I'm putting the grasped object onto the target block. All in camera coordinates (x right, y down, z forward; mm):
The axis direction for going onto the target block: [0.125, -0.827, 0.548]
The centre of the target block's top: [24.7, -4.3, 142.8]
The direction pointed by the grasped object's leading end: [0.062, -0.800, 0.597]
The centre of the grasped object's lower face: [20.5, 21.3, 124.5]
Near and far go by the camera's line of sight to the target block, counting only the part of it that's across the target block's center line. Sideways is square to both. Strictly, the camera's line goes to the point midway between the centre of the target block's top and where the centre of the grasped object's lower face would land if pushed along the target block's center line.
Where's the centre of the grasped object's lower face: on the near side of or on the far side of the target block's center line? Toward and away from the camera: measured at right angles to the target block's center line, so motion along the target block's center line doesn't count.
Near side
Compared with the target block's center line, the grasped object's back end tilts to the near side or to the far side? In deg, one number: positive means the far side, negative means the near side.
-3
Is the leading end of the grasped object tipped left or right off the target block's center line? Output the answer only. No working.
Left
